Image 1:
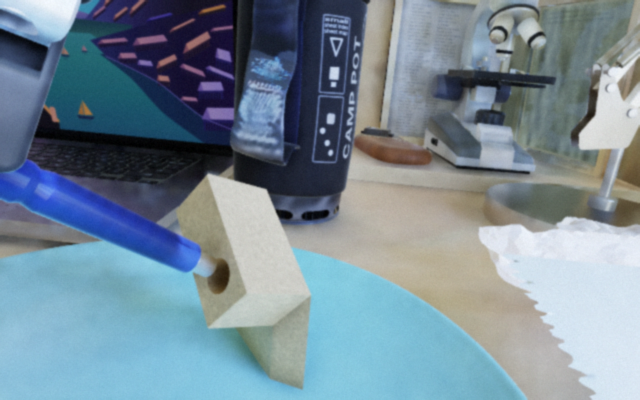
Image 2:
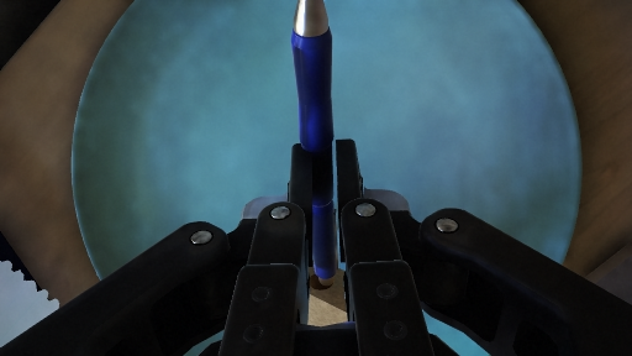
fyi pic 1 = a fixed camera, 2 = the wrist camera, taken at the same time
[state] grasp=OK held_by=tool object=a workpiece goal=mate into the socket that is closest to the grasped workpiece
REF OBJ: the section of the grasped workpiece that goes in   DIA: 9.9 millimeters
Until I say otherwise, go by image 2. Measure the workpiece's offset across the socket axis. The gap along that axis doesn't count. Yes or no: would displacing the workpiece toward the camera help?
No
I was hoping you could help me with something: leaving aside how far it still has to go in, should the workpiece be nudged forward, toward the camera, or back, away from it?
back
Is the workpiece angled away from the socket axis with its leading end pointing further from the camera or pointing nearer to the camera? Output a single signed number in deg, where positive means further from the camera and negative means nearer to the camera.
16
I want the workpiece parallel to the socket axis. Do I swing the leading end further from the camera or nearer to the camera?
nearer
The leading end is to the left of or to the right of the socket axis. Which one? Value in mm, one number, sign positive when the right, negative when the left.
2.5
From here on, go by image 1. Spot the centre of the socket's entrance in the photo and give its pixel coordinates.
(218, 276)
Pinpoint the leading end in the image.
(210, 267)
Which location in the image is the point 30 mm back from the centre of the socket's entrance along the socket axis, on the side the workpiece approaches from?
(129, 270)
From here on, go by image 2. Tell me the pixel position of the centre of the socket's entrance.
(321, 280)
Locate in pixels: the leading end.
(326, 280)
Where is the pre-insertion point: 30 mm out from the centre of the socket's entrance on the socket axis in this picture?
(317, 229)
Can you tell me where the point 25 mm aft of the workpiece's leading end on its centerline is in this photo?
(324, 249)
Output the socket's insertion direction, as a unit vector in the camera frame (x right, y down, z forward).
[0.06, 0.85, 0.52]
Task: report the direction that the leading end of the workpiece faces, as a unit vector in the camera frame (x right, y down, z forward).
[0.05, 0.68, 0.73]
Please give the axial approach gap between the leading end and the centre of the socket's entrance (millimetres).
2.0
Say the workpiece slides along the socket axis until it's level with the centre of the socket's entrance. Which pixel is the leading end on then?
(326, 283)
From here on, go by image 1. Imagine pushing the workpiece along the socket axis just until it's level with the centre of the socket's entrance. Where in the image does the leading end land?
(215, 268)
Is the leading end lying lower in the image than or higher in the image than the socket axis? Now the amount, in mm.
2.5 mm higher
